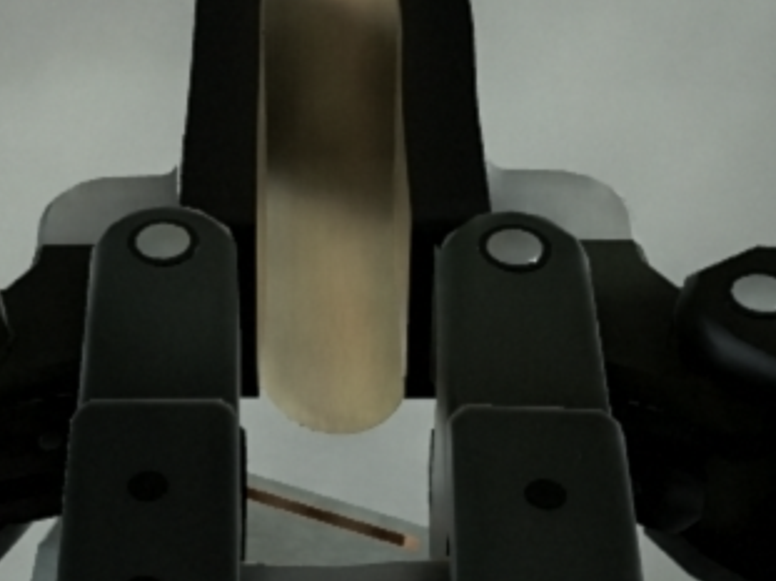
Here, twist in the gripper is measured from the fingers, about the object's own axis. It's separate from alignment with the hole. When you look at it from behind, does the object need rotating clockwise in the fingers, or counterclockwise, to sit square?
counterclockwise

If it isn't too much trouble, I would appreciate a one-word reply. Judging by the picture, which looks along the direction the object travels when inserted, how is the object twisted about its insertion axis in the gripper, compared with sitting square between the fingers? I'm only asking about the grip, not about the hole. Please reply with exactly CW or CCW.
CW

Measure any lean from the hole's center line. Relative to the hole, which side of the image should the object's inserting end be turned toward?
Left

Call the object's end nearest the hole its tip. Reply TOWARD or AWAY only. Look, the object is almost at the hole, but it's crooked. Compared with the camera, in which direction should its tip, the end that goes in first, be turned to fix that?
TOWARD

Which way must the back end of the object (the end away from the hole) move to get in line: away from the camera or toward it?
Away from the camera

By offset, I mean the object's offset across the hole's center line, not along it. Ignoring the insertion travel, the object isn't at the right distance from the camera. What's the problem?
It's too far from the camera.

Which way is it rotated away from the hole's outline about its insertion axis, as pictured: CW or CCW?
CW

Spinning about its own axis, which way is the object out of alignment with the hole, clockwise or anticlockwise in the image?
It's out clockwise.
